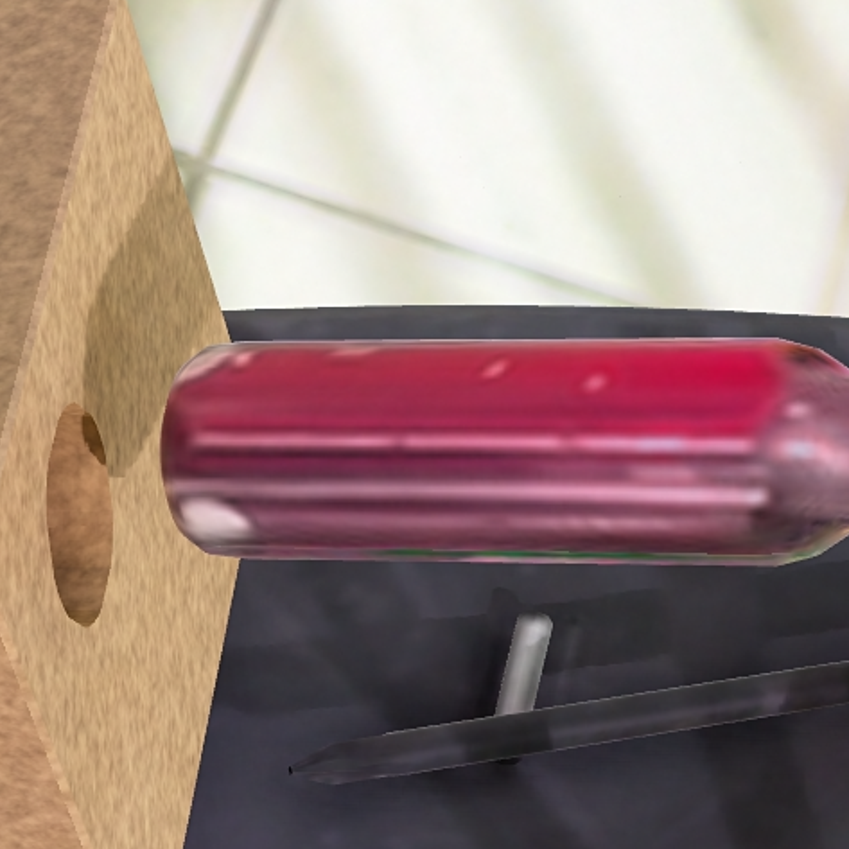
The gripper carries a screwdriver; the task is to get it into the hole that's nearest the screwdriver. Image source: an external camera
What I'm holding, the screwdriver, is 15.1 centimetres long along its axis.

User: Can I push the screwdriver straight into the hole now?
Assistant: No. Swing the screwdriver's back end 2.5 degrees up in the image and 5.4 degrees away from the camera, pivoting on its leading end. Move the screwdriver 5 mm down in the image and 1 mm away from the camera. Then slide it straight in.
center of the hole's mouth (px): [80, 515]
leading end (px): [173, 449]
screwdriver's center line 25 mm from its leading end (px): [482, 451]
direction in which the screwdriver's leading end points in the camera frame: [-0.93, -0.03, 0.37]
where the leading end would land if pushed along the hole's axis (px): [73, 454]
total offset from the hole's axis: 5 mm
